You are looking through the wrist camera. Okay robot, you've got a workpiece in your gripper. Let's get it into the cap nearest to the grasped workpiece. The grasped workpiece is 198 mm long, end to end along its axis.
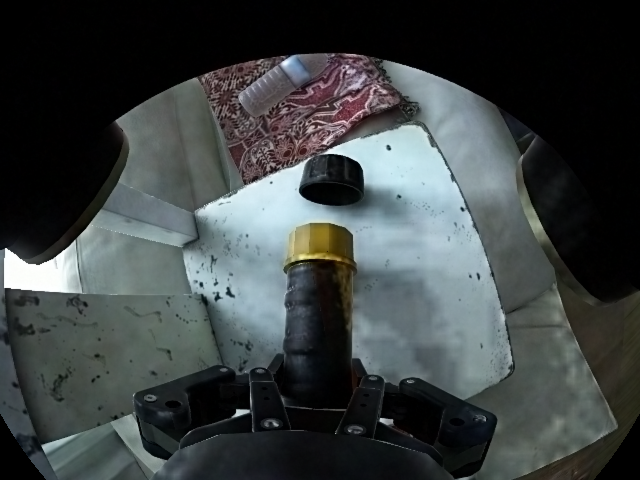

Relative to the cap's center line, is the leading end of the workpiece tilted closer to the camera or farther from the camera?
Farther
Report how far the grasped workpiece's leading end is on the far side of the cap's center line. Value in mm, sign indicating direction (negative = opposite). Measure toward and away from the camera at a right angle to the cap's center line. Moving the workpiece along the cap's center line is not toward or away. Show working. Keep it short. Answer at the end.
Leading end at (321,238), cap at (331,195)
Gap along the axis ≈ 37.2 mm
Pushed straight in, it lands at (325,190)
Its miss has a component of 4.1 px closer to the camera
Scale that way ≈ 0.48 px/mm
Offset = 4.1 / 0.48 = 8.5 mm
So: -8.5
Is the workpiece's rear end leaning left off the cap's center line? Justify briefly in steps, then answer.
Leading end at (321,238)
50 mm back along its center line: (319,307)
If it were straight, that would be at (315,308)
The difference has a component of 4.5 px right
At about 1.48 px/mm, that's 4.5 / 1.48 = 3.0 mm
Its rear end leans asin(3.0 / 50) = 3° that way, so its leading end points left
So: No
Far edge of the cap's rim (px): (330,204)
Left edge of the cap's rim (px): (301,192)
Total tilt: 15 degrees
